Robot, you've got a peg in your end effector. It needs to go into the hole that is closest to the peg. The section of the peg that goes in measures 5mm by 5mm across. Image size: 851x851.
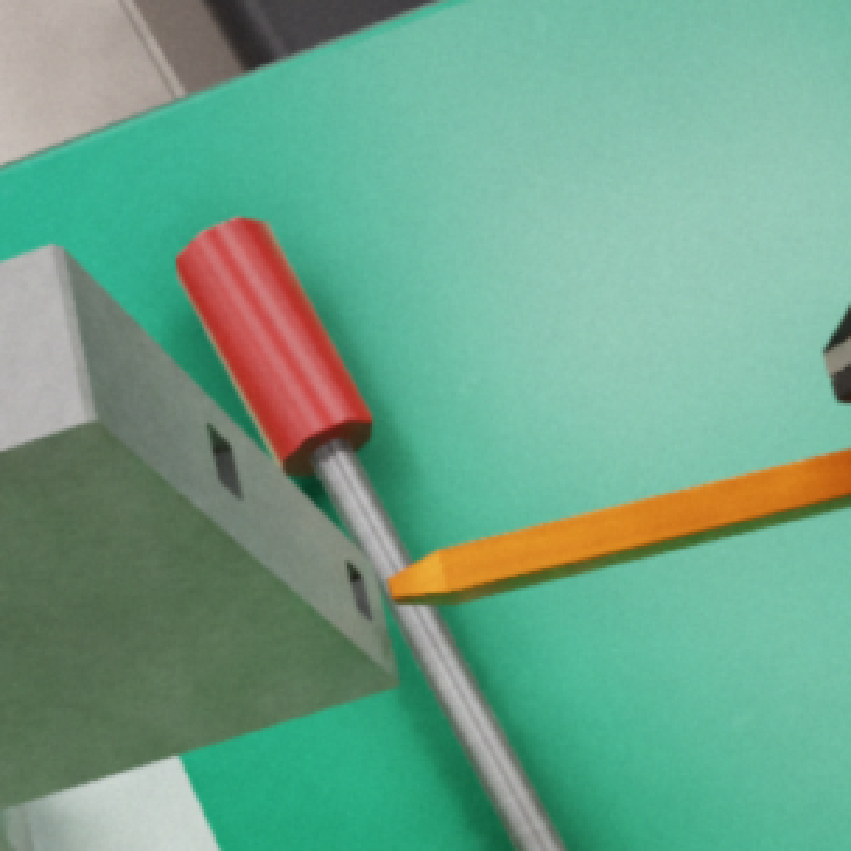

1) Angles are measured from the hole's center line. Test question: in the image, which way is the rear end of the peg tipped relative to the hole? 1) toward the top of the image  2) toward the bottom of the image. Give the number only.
2
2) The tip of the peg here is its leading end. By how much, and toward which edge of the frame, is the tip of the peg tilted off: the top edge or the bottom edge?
4° toward the top edge
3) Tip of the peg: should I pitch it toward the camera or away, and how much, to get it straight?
Away, 8°
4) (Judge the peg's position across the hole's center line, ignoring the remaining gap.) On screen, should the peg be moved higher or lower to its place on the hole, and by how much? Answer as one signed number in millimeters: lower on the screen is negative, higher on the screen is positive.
+1.0 mm
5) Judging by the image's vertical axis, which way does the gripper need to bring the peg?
Up
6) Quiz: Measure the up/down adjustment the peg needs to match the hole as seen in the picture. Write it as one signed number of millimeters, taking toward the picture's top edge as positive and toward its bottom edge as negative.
+1.0 mm
